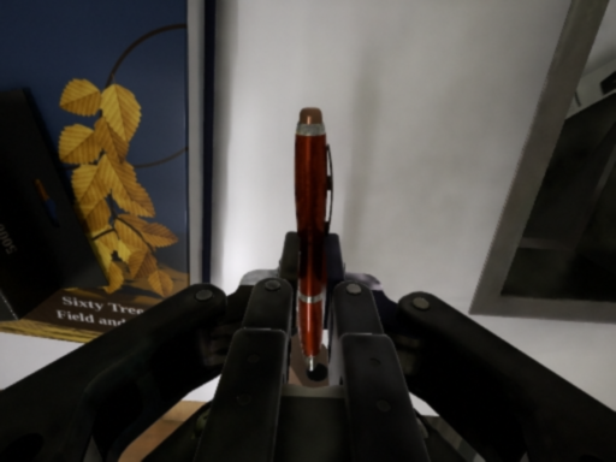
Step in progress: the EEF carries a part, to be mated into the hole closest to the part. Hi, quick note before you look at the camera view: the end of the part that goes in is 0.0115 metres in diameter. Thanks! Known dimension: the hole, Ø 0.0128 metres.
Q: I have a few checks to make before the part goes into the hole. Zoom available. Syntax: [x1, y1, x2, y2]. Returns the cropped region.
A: [270, 290, 400, 420]
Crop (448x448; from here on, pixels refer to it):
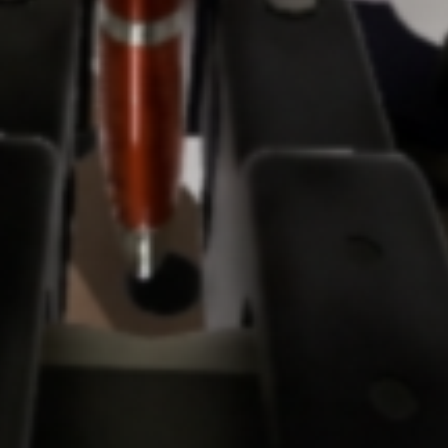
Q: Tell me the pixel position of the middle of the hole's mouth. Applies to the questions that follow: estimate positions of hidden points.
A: (164, 282)
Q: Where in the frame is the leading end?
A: (143, 269)
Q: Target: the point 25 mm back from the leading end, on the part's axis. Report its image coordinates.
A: (142, 160)
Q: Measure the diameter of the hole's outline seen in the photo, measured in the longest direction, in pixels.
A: 77
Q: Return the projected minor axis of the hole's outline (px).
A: 63
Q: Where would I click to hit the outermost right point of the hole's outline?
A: (202, 283)
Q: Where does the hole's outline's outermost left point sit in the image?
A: (125, 281)
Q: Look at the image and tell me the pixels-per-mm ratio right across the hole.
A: 6.1
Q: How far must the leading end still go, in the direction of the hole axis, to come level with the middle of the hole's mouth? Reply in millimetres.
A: 5.0 mm
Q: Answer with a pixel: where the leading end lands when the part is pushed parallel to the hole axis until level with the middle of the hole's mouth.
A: (143, 292)
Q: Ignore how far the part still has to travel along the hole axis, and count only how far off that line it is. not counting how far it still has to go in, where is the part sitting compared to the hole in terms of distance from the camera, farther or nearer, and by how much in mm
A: nearer, 2.1 mm
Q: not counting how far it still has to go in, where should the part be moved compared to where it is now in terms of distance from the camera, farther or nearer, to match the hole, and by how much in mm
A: farther, 2.1 mm
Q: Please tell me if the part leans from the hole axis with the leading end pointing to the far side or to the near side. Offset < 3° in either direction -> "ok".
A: Far side
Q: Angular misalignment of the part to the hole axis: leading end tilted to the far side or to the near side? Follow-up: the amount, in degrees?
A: 6° to the far side
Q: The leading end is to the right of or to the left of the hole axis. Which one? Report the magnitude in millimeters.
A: 3.3 mm left
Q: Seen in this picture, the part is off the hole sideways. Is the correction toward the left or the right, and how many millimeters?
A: Toward the right, 3.3 mm
